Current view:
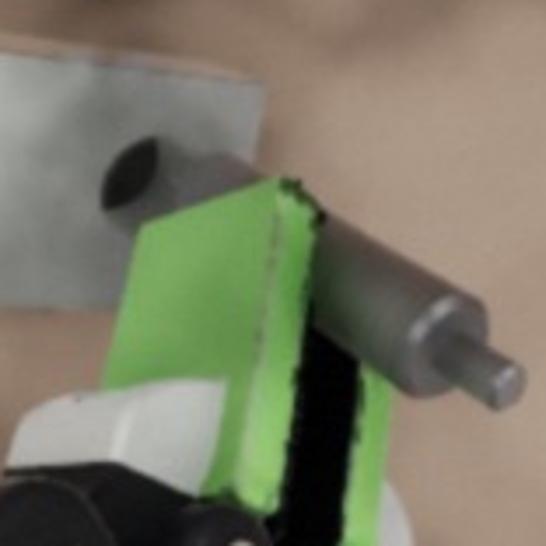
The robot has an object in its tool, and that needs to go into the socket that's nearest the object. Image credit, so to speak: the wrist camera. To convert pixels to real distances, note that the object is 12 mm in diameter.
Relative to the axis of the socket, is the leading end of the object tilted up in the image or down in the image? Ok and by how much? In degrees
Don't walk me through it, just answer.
up, 4.8°

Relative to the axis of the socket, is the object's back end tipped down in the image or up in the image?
down

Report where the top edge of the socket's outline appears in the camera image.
[157, 135]

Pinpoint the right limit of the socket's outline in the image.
[211, 186]

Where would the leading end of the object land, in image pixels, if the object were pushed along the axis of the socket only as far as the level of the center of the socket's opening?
[170, 160]

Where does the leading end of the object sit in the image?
[183, 168]

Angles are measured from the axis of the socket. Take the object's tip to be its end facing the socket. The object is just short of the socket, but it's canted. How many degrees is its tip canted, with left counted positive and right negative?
+1.8°

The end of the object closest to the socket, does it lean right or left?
It leans left.

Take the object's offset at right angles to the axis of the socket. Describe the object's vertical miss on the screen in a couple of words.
Too far up

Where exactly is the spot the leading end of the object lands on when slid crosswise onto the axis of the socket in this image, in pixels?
[170, 201]
